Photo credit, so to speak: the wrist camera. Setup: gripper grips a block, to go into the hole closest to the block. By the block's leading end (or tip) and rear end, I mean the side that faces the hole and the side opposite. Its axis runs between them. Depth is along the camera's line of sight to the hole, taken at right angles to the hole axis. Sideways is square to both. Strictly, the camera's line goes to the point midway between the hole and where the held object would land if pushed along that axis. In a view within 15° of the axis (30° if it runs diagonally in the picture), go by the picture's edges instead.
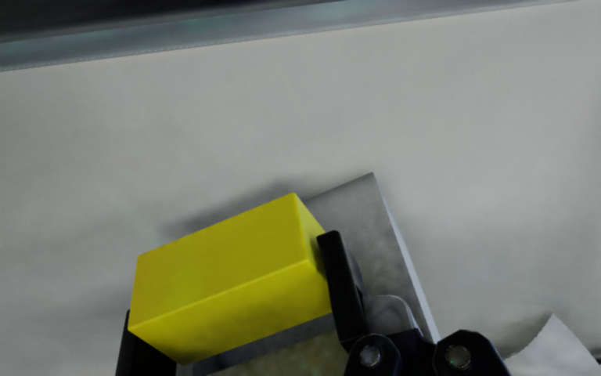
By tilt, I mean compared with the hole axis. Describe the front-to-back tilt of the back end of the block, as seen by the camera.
Leaning toward the camera
